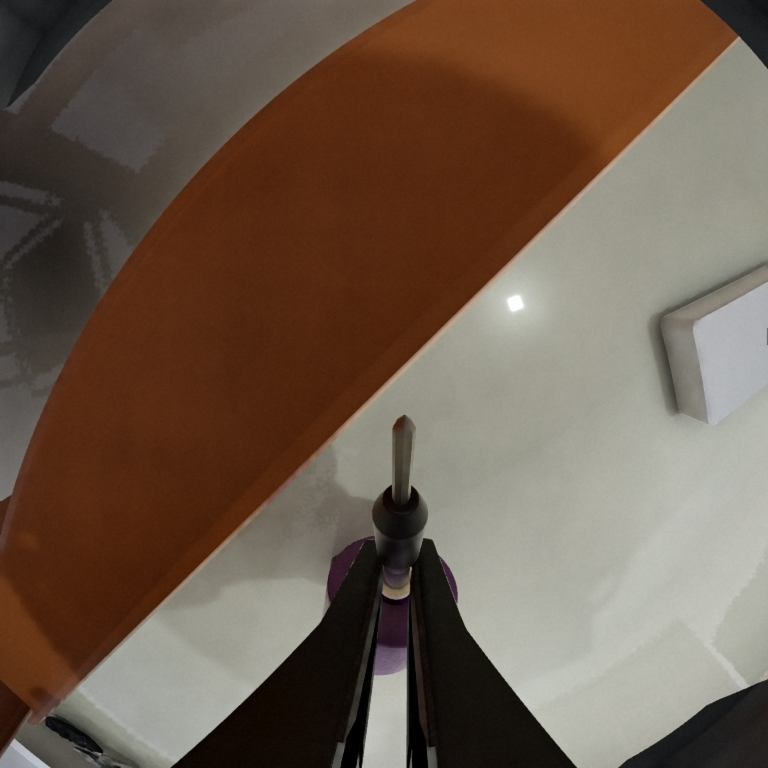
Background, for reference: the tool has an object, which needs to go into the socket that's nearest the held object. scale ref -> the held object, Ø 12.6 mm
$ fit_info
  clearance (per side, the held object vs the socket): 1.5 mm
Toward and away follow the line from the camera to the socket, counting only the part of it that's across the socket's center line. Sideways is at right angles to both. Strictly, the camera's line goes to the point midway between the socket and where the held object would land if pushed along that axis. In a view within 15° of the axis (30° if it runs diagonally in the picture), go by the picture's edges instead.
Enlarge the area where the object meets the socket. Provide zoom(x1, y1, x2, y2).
zoom(300, 490, 490, 680)
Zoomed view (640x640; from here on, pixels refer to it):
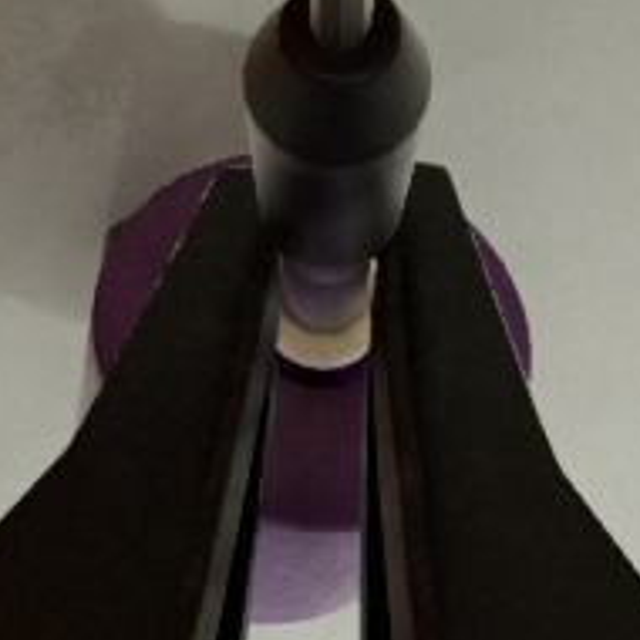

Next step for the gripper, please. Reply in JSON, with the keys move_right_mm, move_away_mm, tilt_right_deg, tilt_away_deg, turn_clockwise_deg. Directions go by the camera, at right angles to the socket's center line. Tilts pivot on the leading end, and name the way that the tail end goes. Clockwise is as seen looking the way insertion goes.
{"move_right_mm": 0.1, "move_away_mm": 0.1, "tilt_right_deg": 3, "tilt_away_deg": 23, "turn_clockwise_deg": 0}

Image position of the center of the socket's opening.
[319, 324]

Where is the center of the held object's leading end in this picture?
[323, 313]

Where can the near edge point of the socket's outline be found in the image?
[292, 382]

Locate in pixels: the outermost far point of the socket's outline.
[344, 270]

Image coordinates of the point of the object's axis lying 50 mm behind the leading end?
[329, 218]

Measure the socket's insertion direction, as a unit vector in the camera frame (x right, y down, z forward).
[-0.18, 0.83, 0.53]

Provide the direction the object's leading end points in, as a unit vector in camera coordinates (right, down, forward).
[0.02, 0.61, 0.79]

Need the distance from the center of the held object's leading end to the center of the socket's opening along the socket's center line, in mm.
3.0 mm

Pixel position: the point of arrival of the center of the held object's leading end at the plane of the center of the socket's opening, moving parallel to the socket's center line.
[318, 325]

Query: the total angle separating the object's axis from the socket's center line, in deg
23°
